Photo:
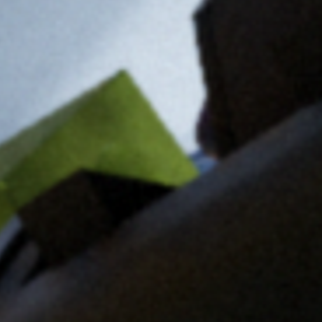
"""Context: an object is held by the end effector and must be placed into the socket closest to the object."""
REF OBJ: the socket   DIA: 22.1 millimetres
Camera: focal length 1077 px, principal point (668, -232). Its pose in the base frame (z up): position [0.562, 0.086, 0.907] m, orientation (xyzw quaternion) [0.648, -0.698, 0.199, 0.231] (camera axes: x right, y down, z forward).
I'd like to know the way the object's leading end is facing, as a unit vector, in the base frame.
[-0.52, 0.70, -0.49]
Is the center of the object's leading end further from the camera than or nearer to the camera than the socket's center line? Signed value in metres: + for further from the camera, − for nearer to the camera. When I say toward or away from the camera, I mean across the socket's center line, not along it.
-0.0031
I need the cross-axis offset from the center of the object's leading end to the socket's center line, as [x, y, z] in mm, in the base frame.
[-2.2, -2.4, -1.7]
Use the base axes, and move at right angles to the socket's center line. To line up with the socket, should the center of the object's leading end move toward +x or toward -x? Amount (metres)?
0.0022 m -x
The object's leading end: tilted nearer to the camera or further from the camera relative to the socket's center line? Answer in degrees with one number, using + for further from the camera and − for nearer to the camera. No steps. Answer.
4.3
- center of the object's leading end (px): (210, 140)
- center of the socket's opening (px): (137, 198)
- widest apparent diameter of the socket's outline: 123 px
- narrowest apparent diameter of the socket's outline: 71 px
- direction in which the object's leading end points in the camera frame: [-0.82, 0.57, 0.03]
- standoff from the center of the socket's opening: 0.0180 m
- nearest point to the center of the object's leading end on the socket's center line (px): (223, 145)
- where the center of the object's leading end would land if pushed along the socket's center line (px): (123, 194)
